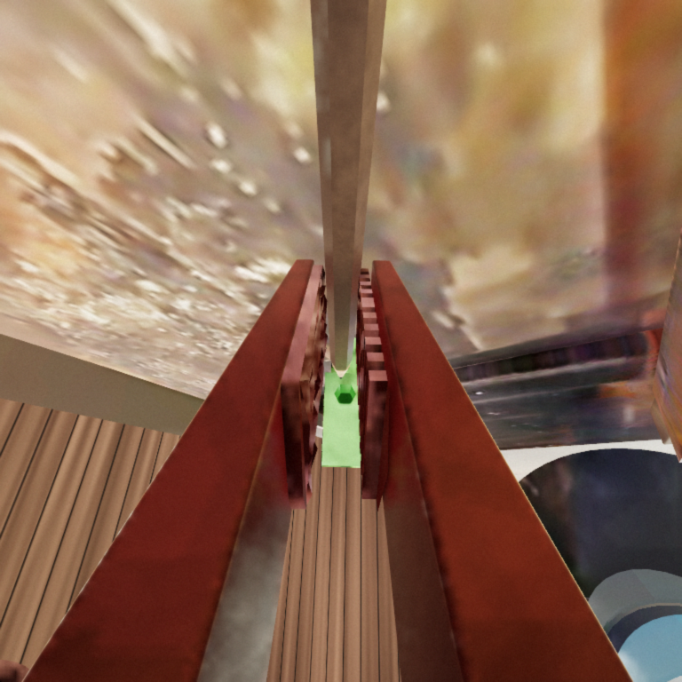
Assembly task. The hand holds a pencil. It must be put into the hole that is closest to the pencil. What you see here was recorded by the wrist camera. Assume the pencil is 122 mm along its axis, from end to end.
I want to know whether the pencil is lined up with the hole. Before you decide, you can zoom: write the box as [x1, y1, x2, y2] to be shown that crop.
[310, 350, 410, 450]
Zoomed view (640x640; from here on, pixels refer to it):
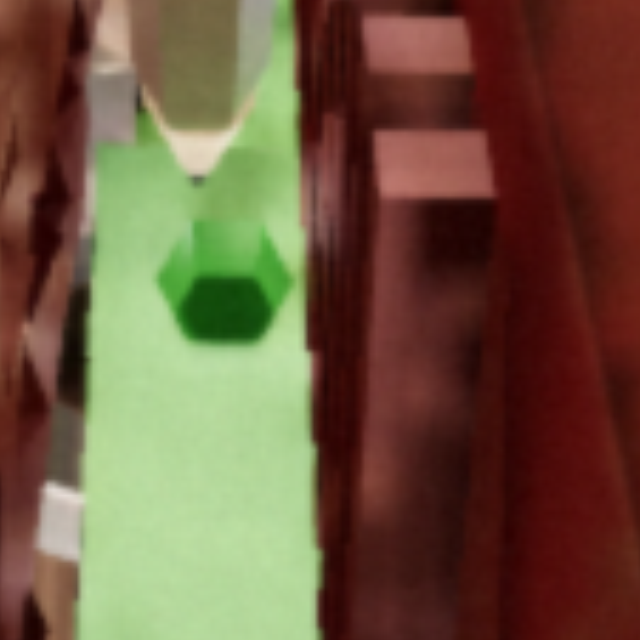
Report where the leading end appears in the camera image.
[197, 181]
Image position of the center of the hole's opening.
[224, 281]
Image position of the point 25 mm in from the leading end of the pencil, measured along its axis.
[200, 16]
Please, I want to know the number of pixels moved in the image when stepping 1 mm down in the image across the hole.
17.1
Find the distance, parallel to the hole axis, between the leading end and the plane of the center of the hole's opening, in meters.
Hard to tell when looking along the axis: probably 0.000 to 0.011 m. A side view would settle it.
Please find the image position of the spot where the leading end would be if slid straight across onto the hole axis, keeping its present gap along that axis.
[224, 279]
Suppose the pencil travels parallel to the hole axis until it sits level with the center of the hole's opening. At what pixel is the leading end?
[197, 183]
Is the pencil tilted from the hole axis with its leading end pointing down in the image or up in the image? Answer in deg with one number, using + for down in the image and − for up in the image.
9
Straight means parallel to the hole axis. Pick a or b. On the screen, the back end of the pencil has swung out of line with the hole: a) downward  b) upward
b
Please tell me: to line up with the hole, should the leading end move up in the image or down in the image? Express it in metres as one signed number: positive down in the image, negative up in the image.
0.006
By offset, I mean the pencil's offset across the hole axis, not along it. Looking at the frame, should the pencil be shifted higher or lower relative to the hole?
Lower
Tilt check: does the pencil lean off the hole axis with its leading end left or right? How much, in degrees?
Left, 1°
